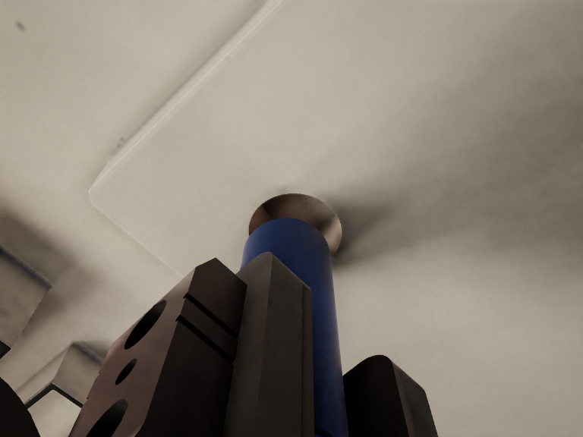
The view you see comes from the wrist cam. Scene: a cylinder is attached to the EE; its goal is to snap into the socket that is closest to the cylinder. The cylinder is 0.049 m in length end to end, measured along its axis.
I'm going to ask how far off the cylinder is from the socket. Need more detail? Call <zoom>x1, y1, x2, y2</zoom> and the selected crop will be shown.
<zoom>170, 130, 380, 340</zoom>
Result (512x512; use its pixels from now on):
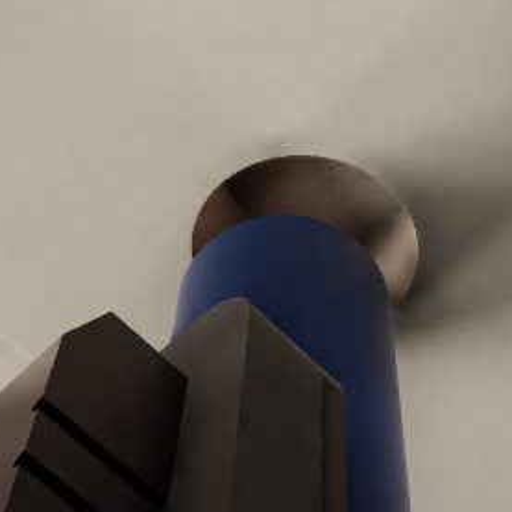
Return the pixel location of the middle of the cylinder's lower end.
(283, 310)
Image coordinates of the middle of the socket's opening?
(303, 253)
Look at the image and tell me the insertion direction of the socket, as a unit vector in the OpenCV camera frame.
[0.13, -0.55, 0.83]
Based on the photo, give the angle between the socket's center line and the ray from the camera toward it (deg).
36°
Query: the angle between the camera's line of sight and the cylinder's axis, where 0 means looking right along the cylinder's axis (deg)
29°
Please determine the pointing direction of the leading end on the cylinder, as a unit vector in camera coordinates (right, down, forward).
[0.00, -0.43, 0.90]
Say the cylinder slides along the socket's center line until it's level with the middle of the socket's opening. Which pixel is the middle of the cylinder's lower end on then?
(292, 272)
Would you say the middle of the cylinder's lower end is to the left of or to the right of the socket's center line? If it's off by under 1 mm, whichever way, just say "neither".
neither
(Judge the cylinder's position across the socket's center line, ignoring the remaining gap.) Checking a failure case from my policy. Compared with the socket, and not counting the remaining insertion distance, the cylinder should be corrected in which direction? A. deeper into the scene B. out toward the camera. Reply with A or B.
B
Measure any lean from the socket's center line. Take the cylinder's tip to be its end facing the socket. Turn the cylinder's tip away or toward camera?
toward
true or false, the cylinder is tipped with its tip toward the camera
false
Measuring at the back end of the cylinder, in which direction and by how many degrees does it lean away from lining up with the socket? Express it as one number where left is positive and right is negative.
-6°
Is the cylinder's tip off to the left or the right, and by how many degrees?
The left, 6°
